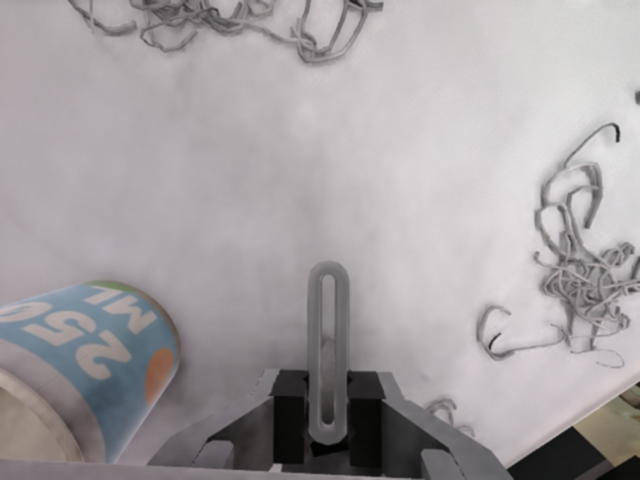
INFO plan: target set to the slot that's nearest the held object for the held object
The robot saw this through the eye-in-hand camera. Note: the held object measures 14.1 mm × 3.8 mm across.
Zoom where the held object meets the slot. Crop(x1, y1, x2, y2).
crop(210, 270, 410, 470)
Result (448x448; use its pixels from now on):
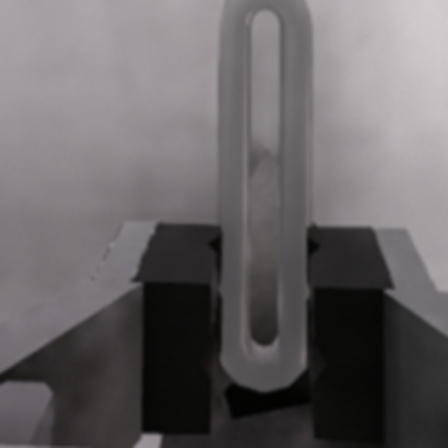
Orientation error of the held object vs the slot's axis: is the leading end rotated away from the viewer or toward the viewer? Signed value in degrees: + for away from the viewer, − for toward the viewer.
-9
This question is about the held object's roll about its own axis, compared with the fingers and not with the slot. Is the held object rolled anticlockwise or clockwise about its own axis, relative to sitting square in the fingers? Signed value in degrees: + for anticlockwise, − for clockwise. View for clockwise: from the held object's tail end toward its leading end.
1
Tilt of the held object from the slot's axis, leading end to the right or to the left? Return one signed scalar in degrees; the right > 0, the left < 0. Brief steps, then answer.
Leading end at (263,386)
50 mm back along its center line: (265,43)
If it were straight, that would be at (159,84)
The difference has a component of 119.2 px to the right
At about 7.15 px/mm, that's 119.2 / 7.15 = 16.7 mm
Its tail end leans asin(16.7 / 50) = 20° that way, so its leading end points to the left
Answer: -20
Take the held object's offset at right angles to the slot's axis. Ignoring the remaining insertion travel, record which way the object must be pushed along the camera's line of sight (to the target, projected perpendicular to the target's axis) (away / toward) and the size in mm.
Away, 1.3 mm
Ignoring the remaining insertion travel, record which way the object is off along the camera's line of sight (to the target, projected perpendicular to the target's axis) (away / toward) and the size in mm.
Toward, 1.3 mm
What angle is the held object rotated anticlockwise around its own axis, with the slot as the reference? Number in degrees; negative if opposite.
1
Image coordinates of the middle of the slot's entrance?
(272,392)
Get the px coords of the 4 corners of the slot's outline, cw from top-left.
(223,384), (320,364), (324,400), (221,421)
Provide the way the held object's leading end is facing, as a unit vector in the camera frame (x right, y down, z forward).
[-0.01, 1.00, -0.05]
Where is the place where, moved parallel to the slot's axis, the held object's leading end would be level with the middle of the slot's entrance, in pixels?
(269,403)
